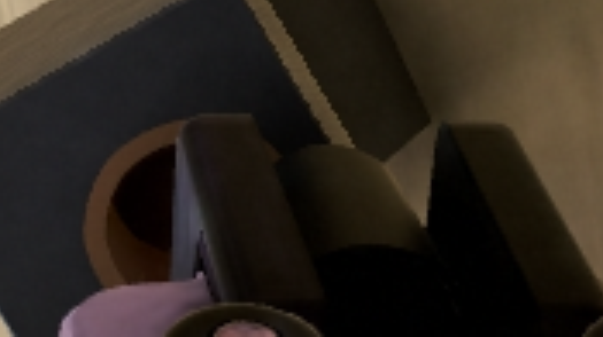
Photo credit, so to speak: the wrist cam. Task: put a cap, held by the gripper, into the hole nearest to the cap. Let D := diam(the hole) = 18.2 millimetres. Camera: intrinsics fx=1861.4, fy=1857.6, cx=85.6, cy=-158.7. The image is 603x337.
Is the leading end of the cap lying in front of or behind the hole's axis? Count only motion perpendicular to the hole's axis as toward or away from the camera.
in front
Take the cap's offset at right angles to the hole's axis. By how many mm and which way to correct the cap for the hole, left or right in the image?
12.4 mm left
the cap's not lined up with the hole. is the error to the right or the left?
to the right
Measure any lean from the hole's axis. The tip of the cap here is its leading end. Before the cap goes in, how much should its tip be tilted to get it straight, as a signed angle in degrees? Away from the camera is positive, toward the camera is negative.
+8°
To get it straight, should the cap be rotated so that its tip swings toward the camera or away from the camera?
Away from the camera
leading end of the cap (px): (323, 216)
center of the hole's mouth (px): (196, 228)
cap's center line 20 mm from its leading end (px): (360, 327)
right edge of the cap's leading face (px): (404, 200)
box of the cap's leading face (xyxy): [242, 142, 405, 289]
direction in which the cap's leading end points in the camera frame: [-0.04, -0.28, 0.96]
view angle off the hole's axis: 20 deg
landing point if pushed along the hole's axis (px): (315, 189)
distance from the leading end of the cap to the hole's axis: 12.5 mm
